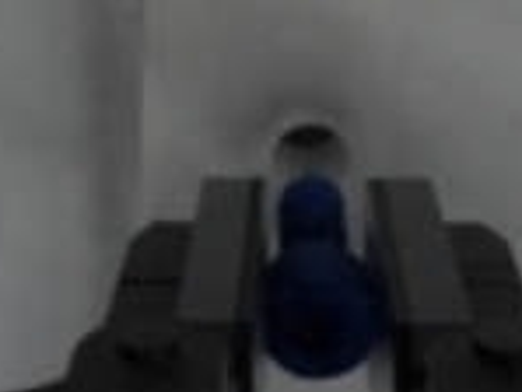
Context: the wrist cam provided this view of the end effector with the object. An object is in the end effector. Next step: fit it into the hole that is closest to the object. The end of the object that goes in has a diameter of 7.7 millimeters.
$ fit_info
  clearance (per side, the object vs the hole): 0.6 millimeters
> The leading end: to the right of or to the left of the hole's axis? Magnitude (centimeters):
left, 0.05 cm
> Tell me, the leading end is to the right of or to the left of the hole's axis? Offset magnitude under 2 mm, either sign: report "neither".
neither
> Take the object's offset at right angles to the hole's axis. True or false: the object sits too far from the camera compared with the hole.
True
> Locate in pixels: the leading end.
(310,204)
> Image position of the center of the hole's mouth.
(310,160)
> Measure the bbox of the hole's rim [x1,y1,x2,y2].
[272, 126, 348, 194]
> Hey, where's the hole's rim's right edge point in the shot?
(347,156)
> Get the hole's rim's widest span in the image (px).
75 px
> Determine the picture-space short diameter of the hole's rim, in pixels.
68 px
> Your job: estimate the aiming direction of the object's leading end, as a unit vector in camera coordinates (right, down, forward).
[0.00, -0.35, 0.94]
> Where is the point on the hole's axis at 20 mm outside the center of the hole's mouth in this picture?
(319,240)
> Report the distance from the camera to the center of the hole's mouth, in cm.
17.8 cm
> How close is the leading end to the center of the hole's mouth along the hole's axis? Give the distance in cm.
0.43 cm
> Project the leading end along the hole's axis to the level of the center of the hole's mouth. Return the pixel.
(309,188)
